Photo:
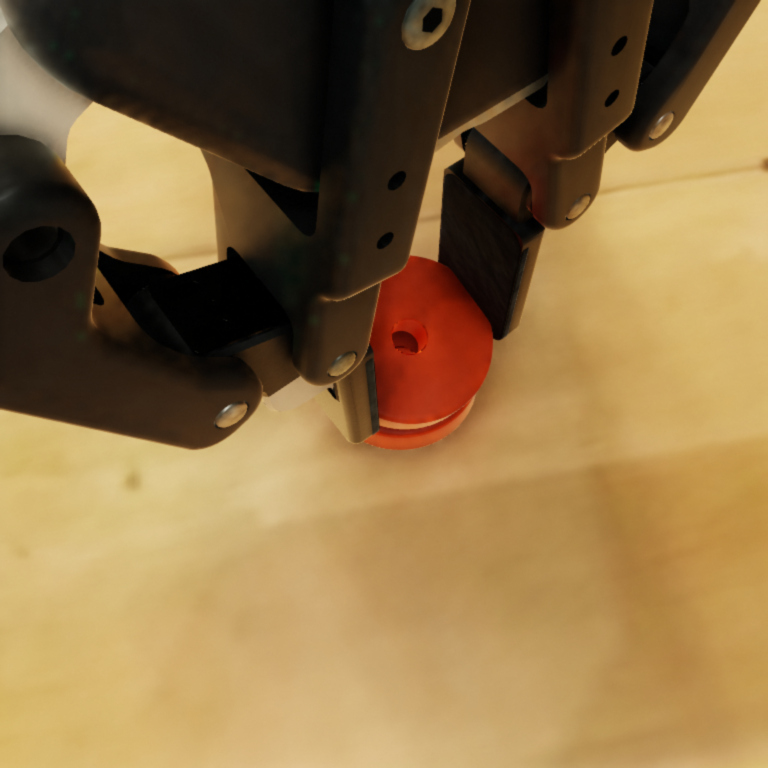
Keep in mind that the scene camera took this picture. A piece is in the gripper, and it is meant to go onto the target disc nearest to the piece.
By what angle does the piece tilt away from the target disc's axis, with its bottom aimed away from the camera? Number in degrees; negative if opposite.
14

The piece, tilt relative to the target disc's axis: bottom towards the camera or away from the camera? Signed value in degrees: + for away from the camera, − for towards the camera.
14

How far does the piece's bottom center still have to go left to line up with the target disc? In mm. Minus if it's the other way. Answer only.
0.3

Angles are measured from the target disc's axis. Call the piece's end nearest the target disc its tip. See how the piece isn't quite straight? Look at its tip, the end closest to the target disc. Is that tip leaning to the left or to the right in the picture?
Left
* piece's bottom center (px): (401, 347)
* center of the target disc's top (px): (400, 361)
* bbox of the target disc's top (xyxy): [319, 293, 481, 436]
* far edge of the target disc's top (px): (401, 292)
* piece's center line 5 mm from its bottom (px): (405, 341)
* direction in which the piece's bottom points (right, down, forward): [-0.16, 0.21, 0.97]
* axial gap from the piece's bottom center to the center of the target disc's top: 6.4 mm
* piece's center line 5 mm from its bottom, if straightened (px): (401, 336)
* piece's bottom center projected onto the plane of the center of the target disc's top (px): (401, 361)
